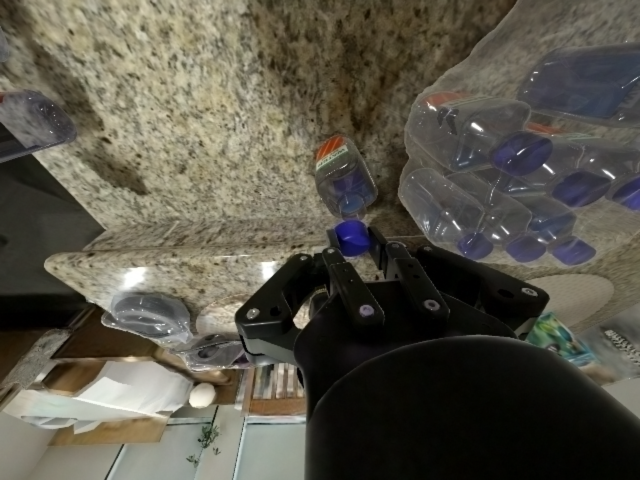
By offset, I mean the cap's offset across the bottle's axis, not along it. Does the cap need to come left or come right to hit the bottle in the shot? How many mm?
Right, 8.1 mm
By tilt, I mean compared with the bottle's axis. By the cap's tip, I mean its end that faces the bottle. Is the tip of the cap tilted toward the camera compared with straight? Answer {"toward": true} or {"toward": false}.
{"toward": true}
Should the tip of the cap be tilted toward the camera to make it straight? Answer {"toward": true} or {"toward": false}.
{"toward": false}
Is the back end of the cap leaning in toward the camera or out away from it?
away
